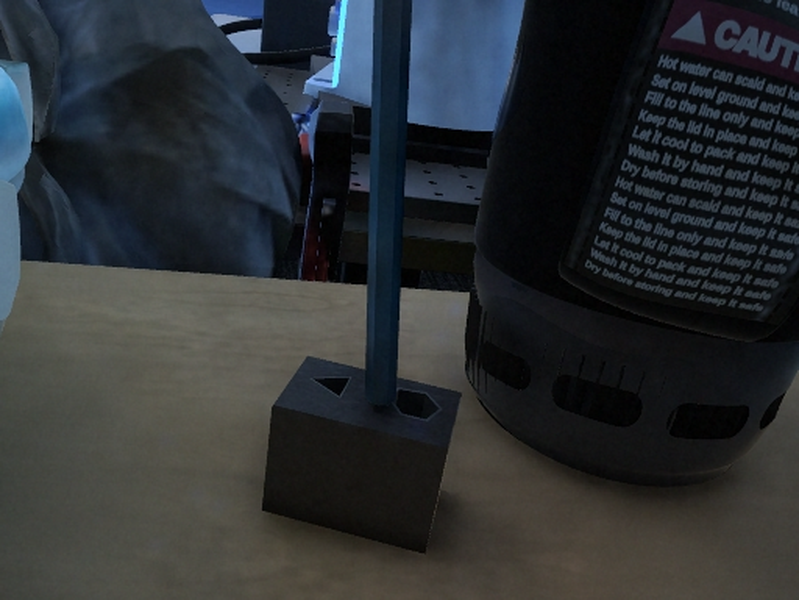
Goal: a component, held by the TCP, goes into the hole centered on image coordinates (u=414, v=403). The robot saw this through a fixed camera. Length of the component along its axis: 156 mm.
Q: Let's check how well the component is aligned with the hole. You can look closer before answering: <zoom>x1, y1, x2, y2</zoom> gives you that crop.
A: <zoom>280, 270, 480, 470</zoom>
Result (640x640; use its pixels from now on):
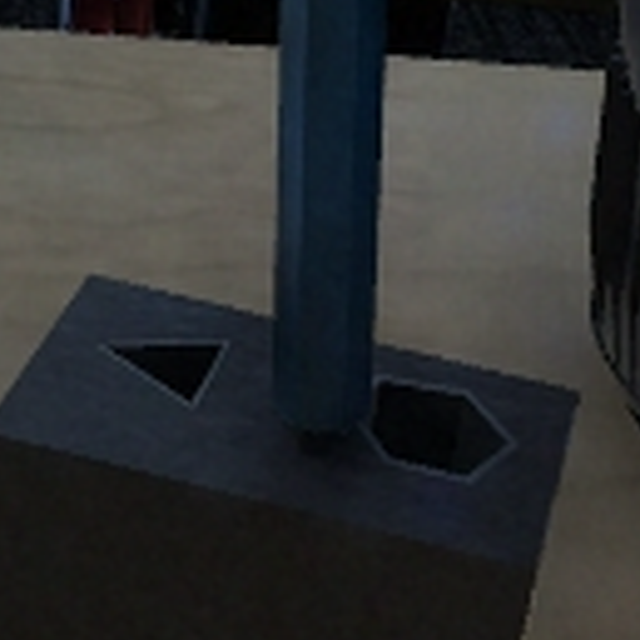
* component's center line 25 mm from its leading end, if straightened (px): [375, 92]
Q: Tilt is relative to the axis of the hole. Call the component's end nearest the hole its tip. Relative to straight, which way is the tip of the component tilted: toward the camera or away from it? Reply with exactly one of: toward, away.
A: toward
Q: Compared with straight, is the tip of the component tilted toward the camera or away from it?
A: The tip is tilted 9° toward the camera.
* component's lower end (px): [320, 416]
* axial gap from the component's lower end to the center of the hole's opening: 1.0 mm
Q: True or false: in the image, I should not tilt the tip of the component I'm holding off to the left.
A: False
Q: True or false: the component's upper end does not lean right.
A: true
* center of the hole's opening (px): [430, 426]
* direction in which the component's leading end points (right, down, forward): [-0.04, 0.97, 0.25]
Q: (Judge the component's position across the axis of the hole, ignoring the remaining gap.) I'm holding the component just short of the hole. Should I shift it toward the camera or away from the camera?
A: I should shift it away from the camera.
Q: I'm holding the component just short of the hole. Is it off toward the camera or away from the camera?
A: It's off toward the camera.
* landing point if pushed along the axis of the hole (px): [318, 429]
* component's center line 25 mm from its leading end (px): [332, 67]
